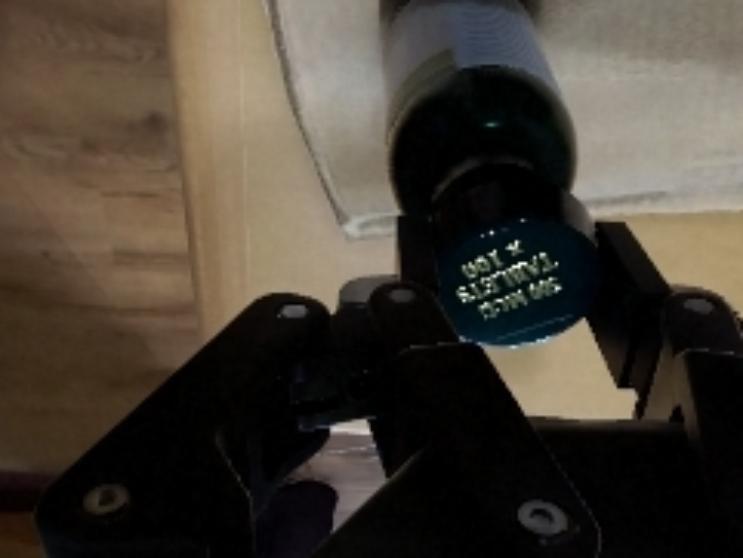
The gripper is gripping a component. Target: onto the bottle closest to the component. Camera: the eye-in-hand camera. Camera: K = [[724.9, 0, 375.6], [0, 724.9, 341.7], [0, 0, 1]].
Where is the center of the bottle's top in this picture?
(493, 221)
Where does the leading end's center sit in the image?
(506, 248)
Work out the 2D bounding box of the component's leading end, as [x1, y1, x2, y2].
[421, 177, 594, 308]
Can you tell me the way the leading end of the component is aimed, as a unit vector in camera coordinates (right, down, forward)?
[0.03, -0.75, 0.66]
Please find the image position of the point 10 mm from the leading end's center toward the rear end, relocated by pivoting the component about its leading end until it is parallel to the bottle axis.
(513, 274)
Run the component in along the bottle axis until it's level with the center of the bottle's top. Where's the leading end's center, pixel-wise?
(502, 231)
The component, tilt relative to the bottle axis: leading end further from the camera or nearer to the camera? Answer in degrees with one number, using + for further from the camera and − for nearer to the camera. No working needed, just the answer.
-5
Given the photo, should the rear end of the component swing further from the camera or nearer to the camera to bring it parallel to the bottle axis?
Nearer
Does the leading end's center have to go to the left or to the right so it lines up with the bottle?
Left
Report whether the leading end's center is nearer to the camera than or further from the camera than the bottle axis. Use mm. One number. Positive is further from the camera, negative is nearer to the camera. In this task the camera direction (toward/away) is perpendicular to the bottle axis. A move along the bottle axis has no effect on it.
3.4
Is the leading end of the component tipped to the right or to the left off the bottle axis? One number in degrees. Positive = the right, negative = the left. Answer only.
3
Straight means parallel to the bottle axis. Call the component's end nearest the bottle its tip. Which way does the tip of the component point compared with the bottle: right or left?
Right
